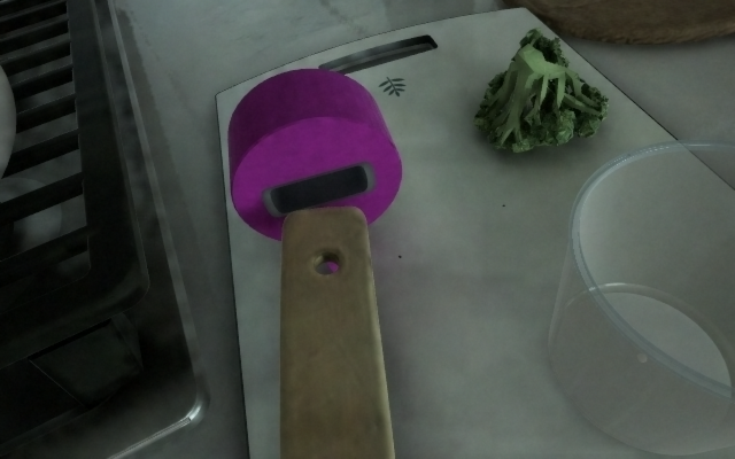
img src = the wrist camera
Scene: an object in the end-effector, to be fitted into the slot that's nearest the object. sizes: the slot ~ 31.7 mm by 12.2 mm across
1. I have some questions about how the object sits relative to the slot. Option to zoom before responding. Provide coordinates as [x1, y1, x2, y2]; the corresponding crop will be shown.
[110, 29, 540, 459]
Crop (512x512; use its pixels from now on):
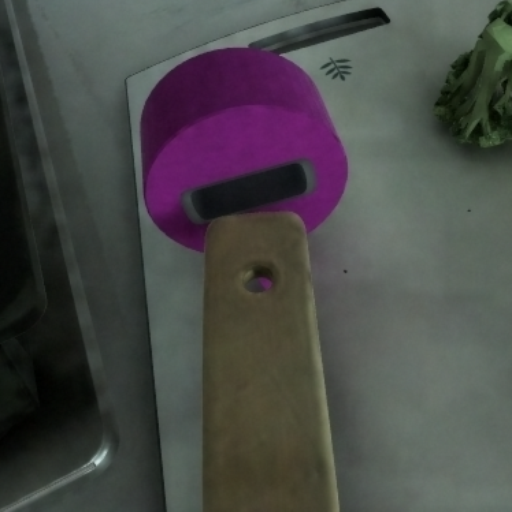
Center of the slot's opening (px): (250, 192)
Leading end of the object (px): (255, 216)
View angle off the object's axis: 54.6°
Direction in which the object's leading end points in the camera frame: [-0.09, -0.84, 0.54]
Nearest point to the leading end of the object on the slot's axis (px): (256, 216)
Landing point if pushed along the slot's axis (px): (249, 192)
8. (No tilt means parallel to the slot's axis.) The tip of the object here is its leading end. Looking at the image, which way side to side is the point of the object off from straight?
Right
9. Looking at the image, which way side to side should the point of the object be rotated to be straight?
Left
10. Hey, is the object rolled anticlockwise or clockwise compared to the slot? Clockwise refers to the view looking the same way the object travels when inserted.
Clockwise
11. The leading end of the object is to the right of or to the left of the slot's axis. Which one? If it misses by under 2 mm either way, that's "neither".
neither
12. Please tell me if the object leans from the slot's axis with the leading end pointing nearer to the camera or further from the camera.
Nearer
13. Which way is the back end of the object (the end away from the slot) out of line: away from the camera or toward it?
Away from the camera
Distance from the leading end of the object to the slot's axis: 0.2 mm
